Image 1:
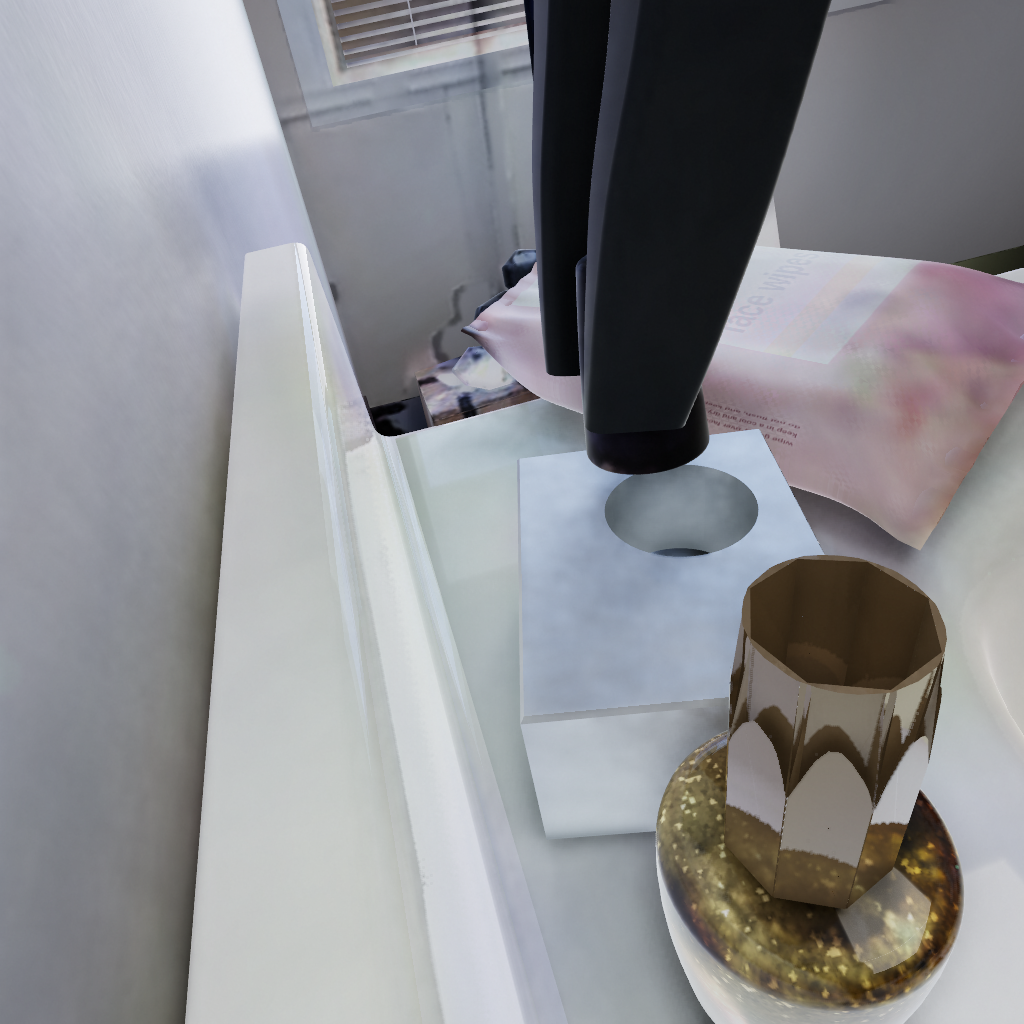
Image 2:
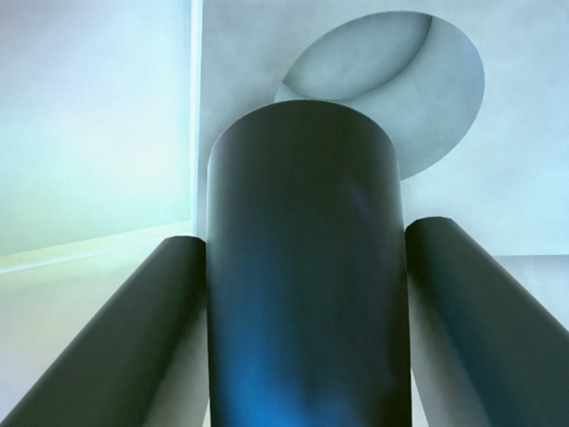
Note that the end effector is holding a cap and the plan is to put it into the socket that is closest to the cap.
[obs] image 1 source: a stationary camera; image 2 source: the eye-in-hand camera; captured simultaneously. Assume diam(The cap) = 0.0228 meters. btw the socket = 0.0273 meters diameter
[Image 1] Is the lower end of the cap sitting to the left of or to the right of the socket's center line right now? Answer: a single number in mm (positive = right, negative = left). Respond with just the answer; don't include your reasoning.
-5.6

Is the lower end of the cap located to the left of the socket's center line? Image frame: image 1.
yes

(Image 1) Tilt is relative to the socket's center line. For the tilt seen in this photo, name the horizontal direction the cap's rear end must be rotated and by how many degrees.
Right, 4°

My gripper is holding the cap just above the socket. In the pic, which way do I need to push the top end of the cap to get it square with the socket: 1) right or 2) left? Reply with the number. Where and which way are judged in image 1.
1

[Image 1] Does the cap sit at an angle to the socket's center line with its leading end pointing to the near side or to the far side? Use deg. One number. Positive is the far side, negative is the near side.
-6

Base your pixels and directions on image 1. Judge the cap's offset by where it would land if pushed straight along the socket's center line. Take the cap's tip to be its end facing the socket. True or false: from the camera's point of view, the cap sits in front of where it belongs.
False

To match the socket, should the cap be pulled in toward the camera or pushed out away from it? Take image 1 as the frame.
Pulled in
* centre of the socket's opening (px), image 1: [679, 507]
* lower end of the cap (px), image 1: [647, 446]
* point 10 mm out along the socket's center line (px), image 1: [679, 461]
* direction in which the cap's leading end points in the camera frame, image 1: [0.20, 0.84, 0.50]
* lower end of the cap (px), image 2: [302, 171]
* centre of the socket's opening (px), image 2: [378, 111]
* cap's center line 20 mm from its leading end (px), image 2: [307, 314]
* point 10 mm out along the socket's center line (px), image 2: [398, 162]
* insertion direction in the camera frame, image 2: [-0.12, -0.72, 0.68]
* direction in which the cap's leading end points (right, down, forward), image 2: [0.00, -0.75, 0.66]
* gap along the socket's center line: 7.2 mm
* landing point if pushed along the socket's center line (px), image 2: [294, 134]
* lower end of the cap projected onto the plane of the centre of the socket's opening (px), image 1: [648, 477]

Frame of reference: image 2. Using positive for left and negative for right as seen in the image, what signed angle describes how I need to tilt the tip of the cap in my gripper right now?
7°

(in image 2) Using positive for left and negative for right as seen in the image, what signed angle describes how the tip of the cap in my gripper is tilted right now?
-7°
